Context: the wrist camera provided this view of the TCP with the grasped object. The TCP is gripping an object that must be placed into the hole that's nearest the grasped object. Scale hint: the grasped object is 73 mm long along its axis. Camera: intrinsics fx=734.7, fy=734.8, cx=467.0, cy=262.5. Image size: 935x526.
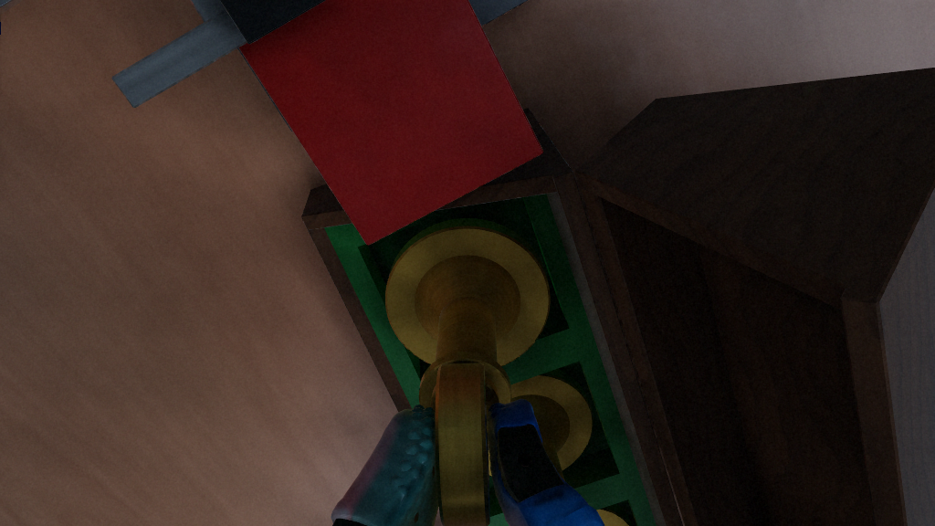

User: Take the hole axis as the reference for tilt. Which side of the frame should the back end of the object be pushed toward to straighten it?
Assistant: Right
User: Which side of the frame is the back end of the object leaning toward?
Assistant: Left
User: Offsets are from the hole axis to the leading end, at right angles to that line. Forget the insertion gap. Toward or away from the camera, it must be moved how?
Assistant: Away from the camera
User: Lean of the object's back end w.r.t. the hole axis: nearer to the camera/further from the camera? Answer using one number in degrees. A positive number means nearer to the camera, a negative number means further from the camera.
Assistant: +1
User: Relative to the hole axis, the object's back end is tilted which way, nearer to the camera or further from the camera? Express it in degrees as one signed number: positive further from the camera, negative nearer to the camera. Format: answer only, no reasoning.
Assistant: -1
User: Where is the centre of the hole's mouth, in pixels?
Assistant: (467, 289)
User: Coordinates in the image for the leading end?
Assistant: (467, 292)
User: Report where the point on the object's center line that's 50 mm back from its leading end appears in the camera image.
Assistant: (465, 413)
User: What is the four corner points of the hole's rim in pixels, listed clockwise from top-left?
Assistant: (356, 246), (520, 185), (570, 328), (419, 381)
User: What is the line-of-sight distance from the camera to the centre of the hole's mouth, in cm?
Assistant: 19.1 cm
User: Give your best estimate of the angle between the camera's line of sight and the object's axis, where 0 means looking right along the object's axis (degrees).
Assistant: 27°
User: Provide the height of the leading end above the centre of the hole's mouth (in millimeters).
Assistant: 7 mm
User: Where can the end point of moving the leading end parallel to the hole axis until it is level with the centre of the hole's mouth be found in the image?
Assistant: (465, 280)
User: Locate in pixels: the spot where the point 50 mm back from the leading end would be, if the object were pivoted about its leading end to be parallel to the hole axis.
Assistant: (489, 413)
